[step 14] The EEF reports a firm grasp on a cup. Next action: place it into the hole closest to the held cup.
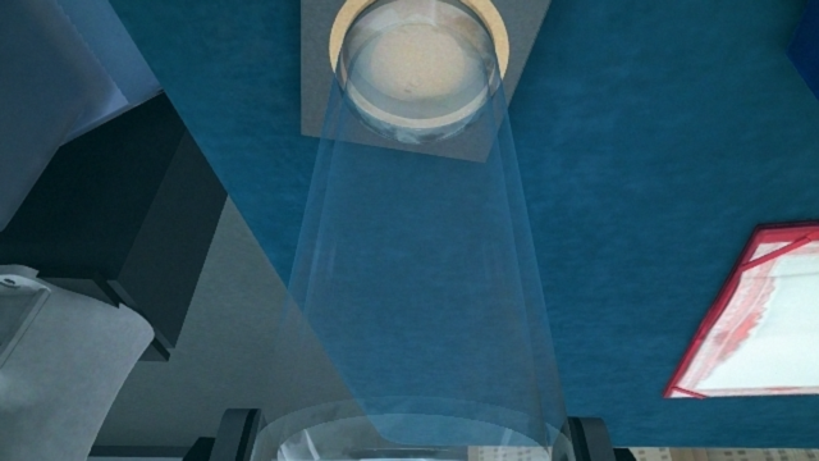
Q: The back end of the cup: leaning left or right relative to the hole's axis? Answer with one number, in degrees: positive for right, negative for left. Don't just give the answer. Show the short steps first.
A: Leading end at [417, 67]
50 mm back along its center line: [415, 139]
If it were straight, that would be at [413, 148]
The difference has a component of 2.3 px right
At about 2.73 px/mm, that's 2.3 / 2.73 = 0.8 mm
Its back end leans asin(0.8 / 50) = 1° that way, so its leading end points left
=> 1
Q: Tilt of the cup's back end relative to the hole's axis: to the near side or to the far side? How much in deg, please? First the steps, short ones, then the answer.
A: Leading end at [417, 67]
50 mm back along its center line: [415, 139]
If it were straight, that would be at [413, 148]
The difference has a component of 8.4 px to the near side
At about 2.03 px/mm, that's 8.4 / 2.03 = 4.1 mm
Its back end leans asin(4.1 / 50) = 5° that way, so its leading end points to the far side
=> Near side, 5°
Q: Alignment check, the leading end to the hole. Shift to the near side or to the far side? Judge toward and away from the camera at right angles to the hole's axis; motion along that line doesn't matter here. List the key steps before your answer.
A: Leading end at [417, 67], hole at [418, 59]
Gap along the axis ≈ 9.8 mm
Pushed straight in, it lands at [418, 53]
Its miss has a component of 5.8 px to the near side
Scale that way ≈ 1.99 px/mm
Offset = 5.8 / 1.99 = 2.9 mm
=> Far side
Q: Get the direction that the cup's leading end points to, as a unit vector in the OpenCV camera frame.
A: [0.02, -0.74, 0.67]
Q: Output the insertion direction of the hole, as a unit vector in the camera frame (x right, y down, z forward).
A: [0.04, -0.79, 0.61]
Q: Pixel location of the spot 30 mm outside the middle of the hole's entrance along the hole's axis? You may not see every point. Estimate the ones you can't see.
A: [416, 103]
